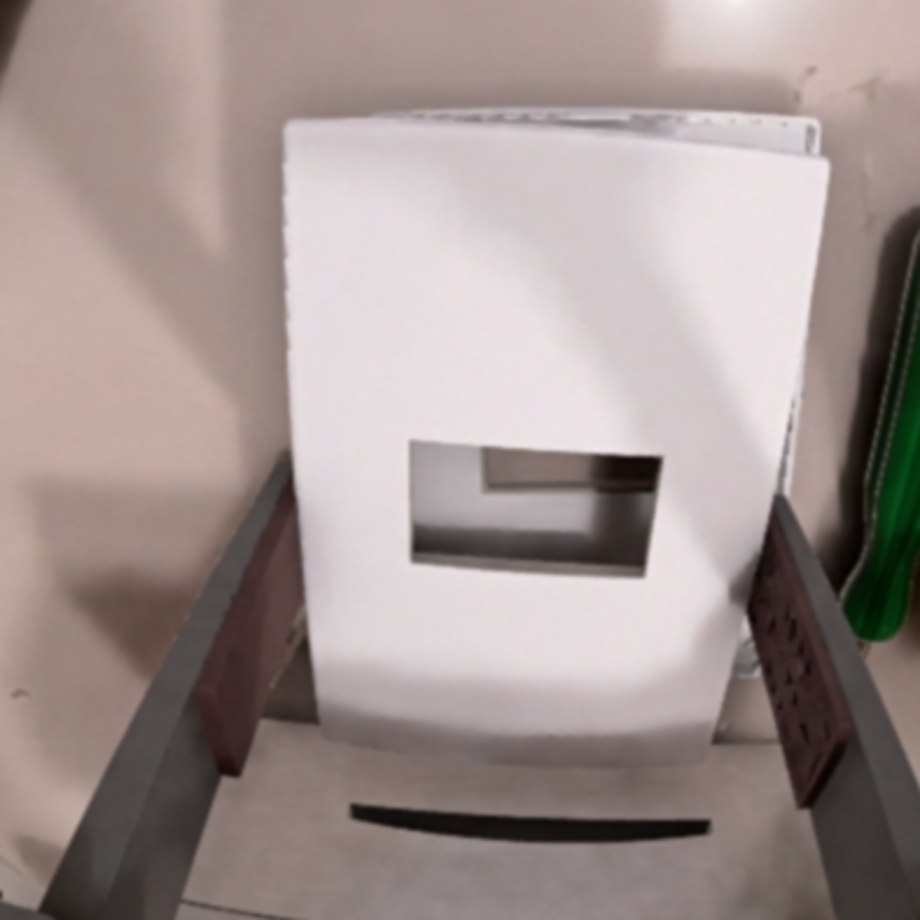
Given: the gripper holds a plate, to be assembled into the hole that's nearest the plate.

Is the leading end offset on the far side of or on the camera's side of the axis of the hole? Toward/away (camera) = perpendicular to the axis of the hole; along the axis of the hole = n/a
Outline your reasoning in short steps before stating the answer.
Leading end at [513, 757], hole at [530, 829]
Gap along the axis ≈ 20.5 mm
Pushed straight in, it lands at [510, 821]
Its miss has a component of 7.0 px away from the camera
Scale that way ≈ 3.32 px/mm
Offset = 7.0 / 3.32 = 2.1 mm
Answer: far side

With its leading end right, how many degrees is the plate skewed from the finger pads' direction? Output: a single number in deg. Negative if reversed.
0

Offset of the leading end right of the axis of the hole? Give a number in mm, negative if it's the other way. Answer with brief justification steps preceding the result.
Leading end at [513, 757], hole at [530, 829]
Gap along the axis ≈ 20.5 mm
Pushed straight in, it lands at [510, 821]
Its miss has a component of 20.8 px left
Scale that way ≈ 4.57 px/mm
Offset = 20.8 / 4.57 = 4.6 mm
Answer: -4.6

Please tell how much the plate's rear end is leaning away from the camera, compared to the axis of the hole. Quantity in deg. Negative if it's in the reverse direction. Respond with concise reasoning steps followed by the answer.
If it were straight, the plate would be seen about 46° from end-on
It's seen about 43° from end-on
Its rear end leans 46 - 43 = 3° towards the camera, so its leading end points away from the camera
Answer: -3

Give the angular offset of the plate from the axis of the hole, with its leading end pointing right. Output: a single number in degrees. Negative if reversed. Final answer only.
-1

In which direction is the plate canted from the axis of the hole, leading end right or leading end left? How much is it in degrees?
left, 1°

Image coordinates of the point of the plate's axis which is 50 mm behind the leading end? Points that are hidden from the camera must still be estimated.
[528, 555]

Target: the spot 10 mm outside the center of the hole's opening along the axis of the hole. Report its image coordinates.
[532, 799]

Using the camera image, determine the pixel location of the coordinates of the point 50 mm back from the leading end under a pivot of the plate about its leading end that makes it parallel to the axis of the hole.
[522, 548]
